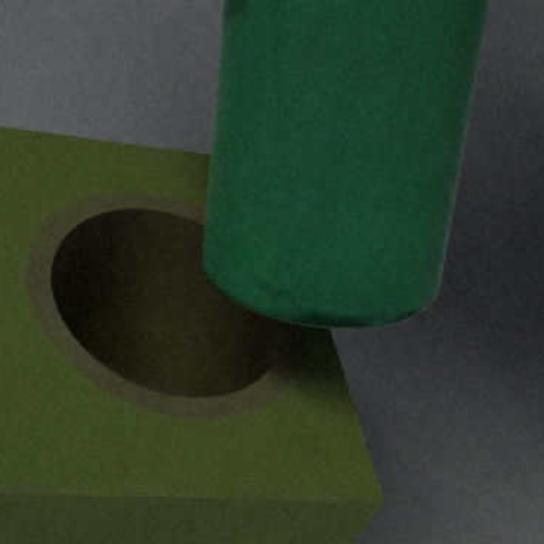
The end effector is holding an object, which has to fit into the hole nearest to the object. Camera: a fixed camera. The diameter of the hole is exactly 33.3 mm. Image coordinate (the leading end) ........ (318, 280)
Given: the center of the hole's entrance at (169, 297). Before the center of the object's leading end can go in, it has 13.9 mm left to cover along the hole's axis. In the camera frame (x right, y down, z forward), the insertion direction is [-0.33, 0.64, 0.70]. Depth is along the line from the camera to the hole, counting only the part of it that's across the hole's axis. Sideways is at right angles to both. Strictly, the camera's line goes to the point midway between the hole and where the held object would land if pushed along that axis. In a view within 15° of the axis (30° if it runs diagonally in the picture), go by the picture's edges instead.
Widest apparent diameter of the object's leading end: 237 px
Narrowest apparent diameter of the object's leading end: 95 px
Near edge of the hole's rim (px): (122, 377)
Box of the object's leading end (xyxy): [201, 234, 437, 334]
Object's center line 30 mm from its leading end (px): (348, 47)
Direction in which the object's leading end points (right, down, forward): [-0.08, 0.90, 0.44]
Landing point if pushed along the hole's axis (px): (278, 348)

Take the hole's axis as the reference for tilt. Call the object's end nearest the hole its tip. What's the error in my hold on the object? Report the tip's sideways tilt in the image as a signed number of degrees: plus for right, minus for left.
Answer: 20°

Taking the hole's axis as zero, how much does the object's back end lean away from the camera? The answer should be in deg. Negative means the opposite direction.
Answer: +16
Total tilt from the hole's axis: 26°
